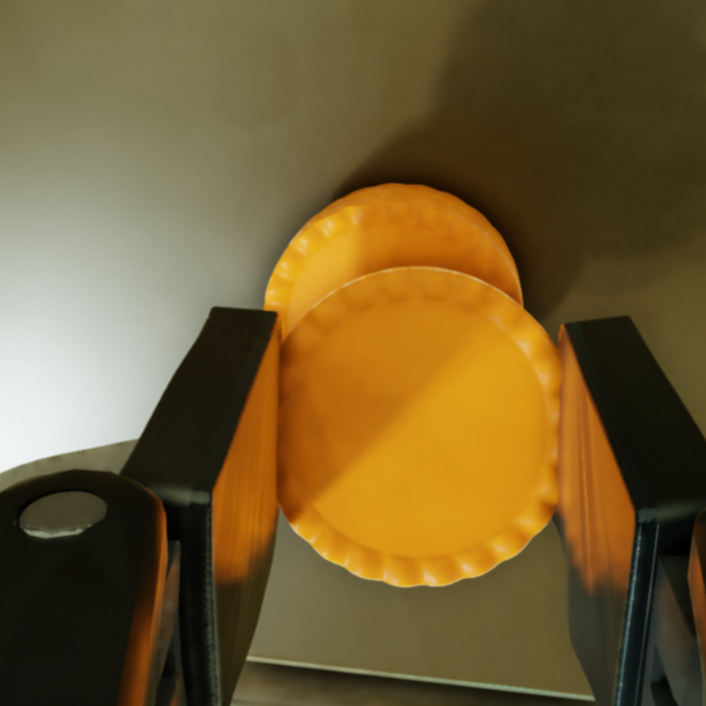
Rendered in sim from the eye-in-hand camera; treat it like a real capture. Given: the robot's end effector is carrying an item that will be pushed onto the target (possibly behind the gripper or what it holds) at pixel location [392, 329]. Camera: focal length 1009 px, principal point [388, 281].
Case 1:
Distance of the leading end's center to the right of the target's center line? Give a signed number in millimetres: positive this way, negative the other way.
+5
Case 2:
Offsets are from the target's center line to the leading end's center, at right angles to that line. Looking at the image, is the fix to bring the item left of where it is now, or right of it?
The fix is to bring it left.
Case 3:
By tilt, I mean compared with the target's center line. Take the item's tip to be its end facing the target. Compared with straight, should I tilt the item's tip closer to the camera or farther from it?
Closer to the camera.
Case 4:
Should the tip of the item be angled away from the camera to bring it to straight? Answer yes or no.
no
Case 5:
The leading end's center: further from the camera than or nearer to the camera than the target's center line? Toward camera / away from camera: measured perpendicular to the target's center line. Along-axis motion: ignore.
further
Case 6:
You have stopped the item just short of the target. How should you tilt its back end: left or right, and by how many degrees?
Left, 1.6°
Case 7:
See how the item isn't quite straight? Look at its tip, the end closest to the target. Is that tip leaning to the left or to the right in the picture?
Left
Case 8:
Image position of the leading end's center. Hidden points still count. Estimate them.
[416, 417]
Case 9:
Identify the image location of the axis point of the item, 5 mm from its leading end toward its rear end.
[417, 427]
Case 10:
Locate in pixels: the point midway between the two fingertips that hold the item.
[416, 401]
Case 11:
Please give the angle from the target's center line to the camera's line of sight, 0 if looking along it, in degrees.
21.5°
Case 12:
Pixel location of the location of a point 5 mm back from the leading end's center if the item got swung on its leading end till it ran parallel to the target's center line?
[413, 438]
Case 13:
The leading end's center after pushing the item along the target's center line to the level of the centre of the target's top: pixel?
[425, 354]
